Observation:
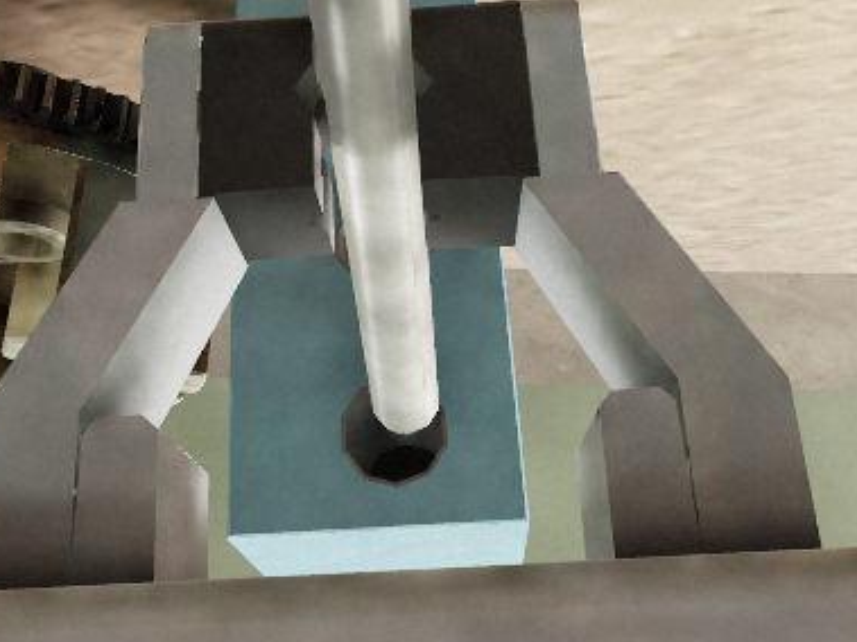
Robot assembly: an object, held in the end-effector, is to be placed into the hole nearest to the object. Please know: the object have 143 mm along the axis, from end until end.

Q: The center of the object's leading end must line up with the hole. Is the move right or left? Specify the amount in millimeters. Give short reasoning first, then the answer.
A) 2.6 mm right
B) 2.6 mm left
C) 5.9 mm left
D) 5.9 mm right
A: Leading end at [405, 401], hole at [393, 431]
Gap along the axis ≈ 15.9 mm
Pushed straight in, it lands at [411, 430]
Its miss has a component of 17.9 px right
Scale that way ≈ 6.98 px/mm
Offset = 17.9 / 6.98 = 2.6 mm
=> B
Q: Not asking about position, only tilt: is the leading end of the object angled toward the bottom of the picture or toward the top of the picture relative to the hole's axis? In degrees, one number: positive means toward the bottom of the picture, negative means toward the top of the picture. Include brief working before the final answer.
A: Leading end at [405, 401]
50 mm back along its center line: [381, 187]
If it were straight, that would be at [378, 266]
The difference has a component of 81.7 px toward the top of the picture
At about 9.28 px/mm, that's 81.7 / 9.28 = 8.8 mm
Its tail end leans asin(8.8 / 50) = 10° that way, so its leading end points toward the bottom of the picture
=> 10
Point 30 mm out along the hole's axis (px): [378, 371]
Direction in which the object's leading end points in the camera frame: [0.07, 0.66, 0.75]
